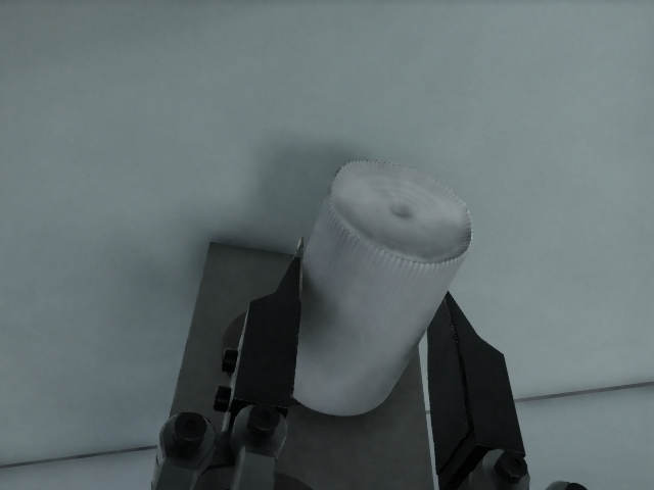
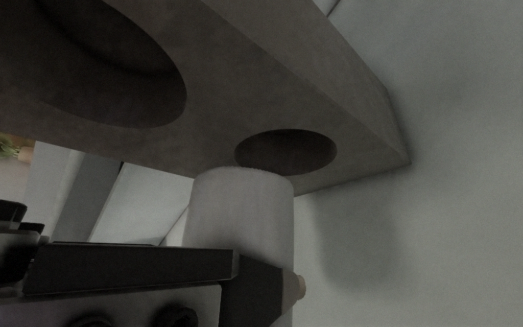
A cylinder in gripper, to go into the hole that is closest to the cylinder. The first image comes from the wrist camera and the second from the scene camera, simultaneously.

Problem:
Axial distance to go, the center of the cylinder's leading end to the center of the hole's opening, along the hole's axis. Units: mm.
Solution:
8 mm
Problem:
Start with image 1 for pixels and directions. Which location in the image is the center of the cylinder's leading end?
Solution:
(332, 363)
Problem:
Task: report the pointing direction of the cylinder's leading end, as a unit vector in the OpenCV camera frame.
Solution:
[-0.26, 0.71, 0.66]
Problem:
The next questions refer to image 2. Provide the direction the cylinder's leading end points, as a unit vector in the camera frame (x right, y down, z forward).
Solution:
[0.06, -0.92, 0.38]
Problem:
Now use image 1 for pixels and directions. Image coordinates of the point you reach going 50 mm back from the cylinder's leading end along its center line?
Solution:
(385, 245)
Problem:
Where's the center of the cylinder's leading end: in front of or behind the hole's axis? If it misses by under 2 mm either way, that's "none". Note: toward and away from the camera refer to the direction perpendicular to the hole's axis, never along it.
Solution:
In front
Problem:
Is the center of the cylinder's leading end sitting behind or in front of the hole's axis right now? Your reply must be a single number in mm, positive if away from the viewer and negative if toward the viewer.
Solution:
-5
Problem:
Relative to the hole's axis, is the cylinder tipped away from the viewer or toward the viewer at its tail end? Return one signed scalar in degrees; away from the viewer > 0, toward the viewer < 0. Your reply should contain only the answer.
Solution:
0
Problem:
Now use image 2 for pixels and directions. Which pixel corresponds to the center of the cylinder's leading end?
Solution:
(245, 182)
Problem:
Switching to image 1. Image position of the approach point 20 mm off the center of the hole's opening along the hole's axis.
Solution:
(292, 309)
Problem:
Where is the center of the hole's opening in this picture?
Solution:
(282, 351)
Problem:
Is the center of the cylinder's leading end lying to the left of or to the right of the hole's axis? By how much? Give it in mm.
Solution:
Right, 16 mm
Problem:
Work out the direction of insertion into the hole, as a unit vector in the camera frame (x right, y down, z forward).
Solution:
[-0.19, 0.73, 0.66]
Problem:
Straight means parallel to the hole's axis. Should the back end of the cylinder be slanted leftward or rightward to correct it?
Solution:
It should be slanted leftward.
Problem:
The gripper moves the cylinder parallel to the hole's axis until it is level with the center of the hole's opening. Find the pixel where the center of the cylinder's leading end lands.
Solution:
(327, 378)
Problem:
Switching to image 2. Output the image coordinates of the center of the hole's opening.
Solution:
(284, 157)
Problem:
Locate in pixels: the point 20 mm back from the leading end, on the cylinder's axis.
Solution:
(240, 235)
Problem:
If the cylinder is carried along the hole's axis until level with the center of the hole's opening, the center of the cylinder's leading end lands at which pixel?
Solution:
(245, 163)
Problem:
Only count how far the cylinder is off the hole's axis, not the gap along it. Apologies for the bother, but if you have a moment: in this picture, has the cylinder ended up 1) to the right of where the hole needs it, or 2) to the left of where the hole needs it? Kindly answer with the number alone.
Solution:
2
